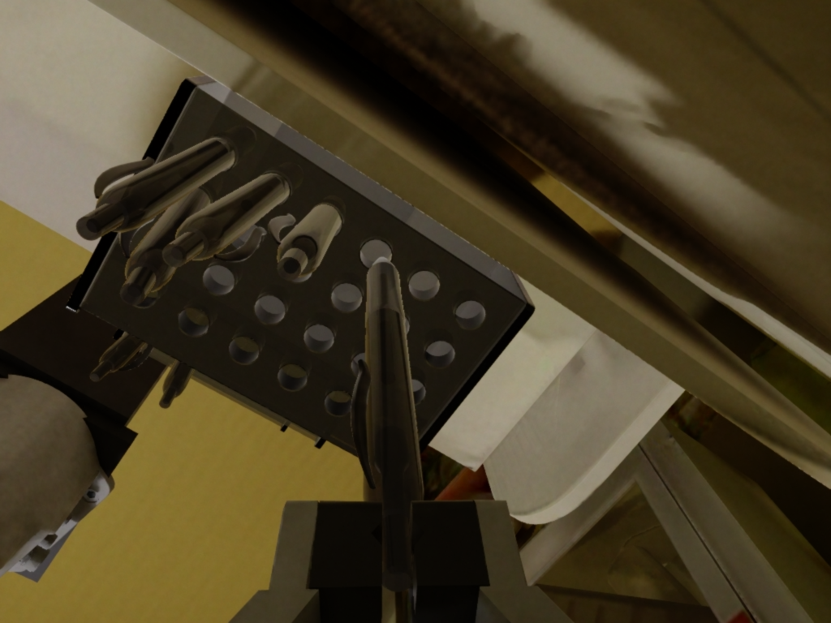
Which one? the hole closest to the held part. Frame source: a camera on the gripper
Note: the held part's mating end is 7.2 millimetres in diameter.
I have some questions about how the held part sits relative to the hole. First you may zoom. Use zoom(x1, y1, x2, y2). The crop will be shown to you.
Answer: zoom(330, 220, 430, 320)
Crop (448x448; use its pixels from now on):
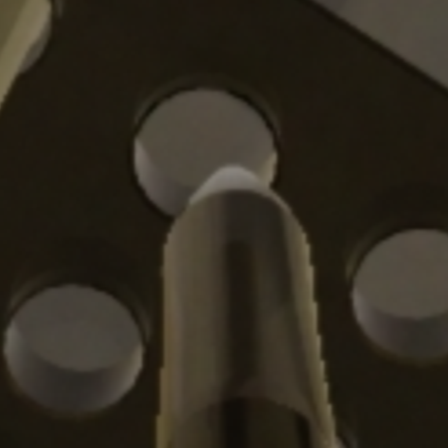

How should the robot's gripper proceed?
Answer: Move the held part 2.2 mm to the left and 1.5 mm toward the viewer. Then push it straight in.
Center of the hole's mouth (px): (204, 158)
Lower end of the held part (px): (233, 185)
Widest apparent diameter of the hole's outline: 141 px
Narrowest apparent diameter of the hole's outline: 134 px
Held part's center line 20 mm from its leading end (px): (237, 275)
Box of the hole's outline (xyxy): [134, 90, 275, 225]
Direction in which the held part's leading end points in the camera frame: [-0.06, -0.39, 0.92]
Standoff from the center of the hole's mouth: 2.0 mm
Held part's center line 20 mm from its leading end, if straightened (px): (231, 268)
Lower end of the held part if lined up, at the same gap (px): (204, 166)
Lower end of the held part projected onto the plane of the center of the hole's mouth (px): (233, 177)
